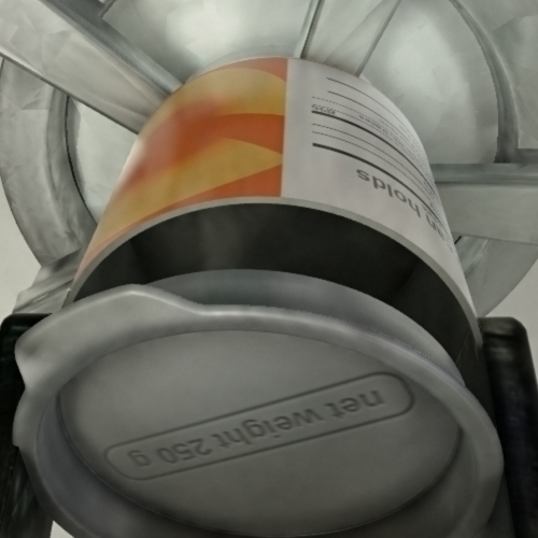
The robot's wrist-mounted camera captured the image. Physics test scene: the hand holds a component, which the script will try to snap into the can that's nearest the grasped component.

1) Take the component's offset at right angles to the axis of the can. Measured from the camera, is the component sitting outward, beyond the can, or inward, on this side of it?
Outward
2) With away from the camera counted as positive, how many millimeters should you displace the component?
-2.9 mm
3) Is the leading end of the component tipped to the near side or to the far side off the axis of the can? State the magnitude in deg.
near side, 8°
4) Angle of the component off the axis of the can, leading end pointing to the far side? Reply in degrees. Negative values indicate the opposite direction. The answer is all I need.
-8
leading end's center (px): (254, 422)
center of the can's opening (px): (264, 382)
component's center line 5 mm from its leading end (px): (252, 452)
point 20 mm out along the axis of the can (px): (258, 491)
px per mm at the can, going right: 6.7
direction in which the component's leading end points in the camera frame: [0.10, -0.60, 0.79]
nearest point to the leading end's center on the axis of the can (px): (263, 409)
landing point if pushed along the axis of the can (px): (256, 395)
